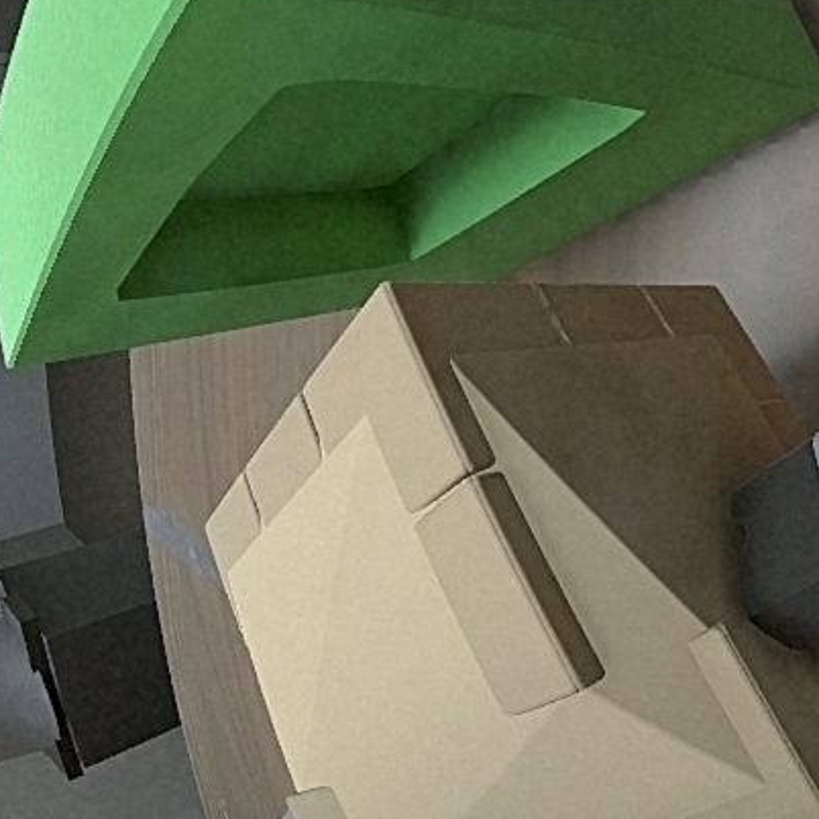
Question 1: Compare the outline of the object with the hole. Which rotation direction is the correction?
Counterclockwise
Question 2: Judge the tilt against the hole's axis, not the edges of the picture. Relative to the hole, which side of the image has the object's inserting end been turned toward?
Left
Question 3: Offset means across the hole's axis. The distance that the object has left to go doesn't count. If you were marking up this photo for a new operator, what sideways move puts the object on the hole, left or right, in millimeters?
Left, 2 mm
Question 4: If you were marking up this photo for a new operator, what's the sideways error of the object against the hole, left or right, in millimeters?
Right, 2 mm
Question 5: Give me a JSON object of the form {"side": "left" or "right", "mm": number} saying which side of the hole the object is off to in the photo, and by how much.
{"side": "right", "mm": 2}
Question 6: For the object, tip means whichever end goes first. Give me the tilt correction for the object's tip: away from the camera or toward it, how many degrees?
Toward the camera, 18°
